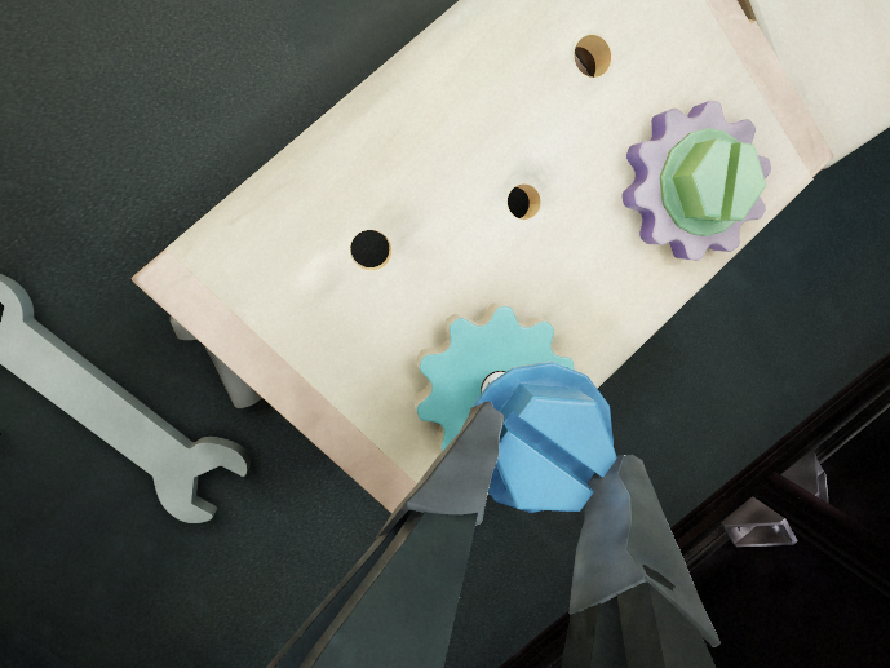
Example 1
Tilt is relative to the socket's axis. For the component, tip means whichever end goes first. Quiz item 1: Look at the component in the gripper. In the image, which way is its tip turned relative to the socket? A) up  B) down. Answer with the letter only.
B

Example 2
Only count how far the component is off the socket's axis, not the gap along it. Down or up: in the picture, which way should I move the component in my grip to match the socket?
down

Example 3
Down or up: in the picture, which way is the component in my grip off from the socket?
up

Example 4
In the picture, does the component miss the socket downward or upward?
It misses upward in the picture.

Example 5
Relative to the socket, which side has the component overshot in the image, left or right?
Left

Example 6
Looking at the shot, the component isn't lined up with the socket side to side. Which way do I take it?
Right

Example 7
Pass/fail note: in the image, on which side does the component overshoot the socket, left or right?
Left

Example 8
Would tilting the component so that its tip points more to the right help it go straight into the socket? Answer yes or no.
no
